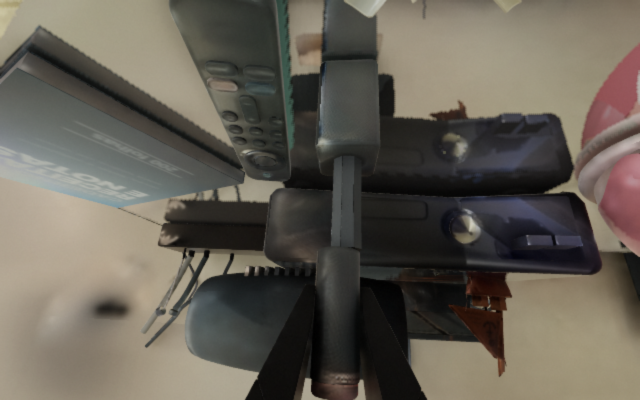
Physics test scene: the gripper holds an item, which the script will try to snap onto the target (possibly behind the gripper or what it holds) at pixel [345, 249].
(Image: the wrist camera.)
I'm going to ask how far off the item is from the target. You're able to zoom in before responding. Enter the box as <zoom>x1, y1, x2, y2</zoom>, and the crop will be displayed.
<zoom>240, 220, 420, 400</zoom>
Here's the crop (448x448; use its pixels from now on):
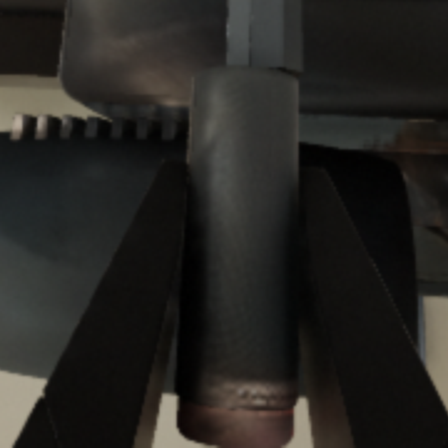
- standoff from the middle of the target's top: 1.7 mm
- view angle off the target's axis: 81 degrees
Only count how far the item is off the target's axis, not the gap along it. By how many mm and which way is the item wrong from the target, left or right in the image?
3.0 mm left
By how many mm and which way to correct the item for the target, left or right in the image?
3.0 mm right
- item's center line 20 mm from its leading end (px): (241, 213)
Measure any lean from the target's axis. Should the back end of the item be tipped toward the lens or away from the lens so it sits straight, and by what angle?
Away from the lens, 9°
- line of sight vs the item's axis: 73 degrees
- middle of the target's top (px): (263, 72)
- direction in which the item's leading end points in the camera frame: [0.06, -0.88, 0.47]
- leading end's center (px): (244, 82)
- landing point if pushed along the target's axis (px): (245, 71)
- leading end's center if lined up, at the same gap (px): (263, 83)
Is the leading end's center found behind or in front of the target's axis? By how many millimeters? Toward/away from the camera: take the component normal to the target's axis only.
Hard to tell from this view: probably between 10.0 mm in front and 1.0 mm behind. A closer look or another angle would help.
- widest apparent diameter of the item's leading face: 106 px
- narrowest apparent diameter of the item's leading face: 31 px
